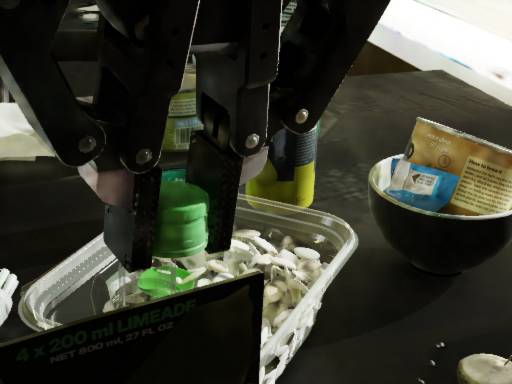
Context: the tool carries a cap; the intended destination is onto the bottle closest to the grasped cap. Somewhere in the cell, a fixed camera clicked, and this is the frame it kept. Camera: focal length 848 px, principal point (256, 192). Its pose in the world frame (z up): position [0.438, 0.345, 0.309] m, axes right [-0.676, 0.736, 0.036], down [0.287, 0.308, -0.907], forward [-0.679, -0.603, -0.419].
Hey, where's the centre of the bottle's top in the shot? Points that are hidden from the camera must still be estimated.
(147, 263)
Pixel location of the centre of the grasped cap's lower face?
(169, 242)
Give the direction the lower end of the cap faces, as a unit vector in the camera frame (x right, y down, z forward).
[-0.06, 0.93, 0.36]
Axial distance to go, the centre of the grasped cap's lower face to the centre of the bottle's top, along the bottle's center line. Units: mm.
9.4 mm
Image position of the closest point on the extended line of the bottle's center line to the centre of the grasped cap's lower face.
(146, 238)
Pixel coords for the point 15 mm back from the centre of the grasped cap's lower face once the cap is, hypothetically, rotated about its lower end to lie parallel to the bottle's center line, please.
(169, 201)
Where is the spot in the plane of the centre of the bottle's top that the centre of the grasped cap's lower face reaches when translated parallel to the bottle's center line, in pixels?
(169, 266)
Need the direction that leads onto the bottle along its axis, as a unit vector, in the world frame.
[0.00, 0.00, -1.00]
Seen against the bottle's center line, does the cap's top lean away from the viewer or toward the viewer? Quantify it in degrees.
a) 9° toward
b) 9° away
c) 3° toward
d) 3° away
d
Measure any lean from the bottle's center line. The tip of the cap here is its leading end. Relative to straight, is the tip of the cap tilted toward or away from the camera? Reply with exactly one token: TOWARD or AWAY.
TOWARD
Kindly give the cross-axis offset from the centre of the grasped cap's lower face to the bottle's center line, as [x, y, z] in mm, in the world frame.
[3.9, -7.0, 0.0]
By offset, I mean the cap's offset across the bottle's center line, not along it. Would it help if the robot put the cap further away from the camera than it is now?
Yes
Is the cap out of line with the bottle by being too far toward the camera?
Yes
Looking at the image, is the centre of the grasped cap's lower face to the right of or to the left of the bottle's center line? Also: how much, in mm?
right, 7.5 mm
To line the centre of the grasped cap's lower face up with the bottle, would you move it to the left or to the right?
left
